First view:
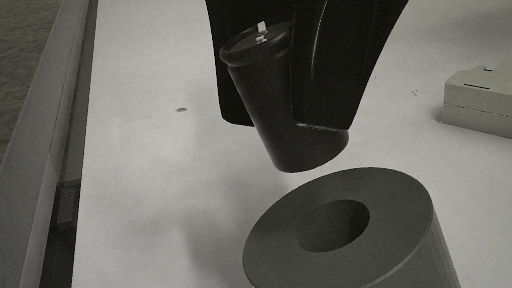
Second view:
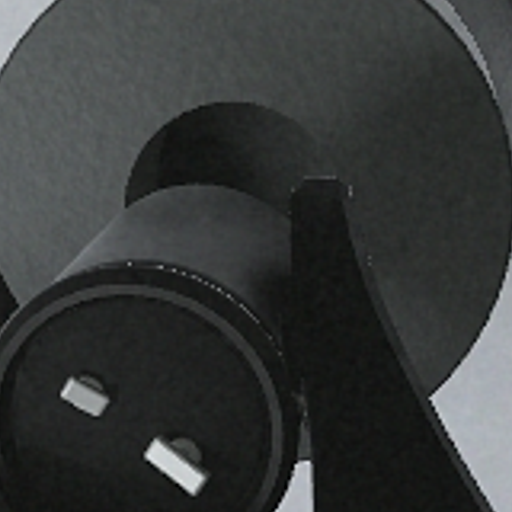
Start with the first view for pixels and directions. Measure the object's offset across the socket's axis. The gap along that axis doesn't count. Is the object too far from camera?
Yes
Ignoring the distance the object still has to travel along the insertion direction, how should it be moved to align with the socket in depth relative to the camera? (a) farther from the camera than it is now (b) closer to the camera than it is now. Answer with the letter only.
b
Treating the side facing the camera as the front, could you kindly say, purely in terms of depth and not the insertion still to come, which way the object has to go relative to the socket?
Toward the front
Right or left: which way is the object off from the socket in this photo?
It's off to the right.
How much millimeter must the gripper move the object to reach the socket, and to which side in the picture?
4.1 mm to the left
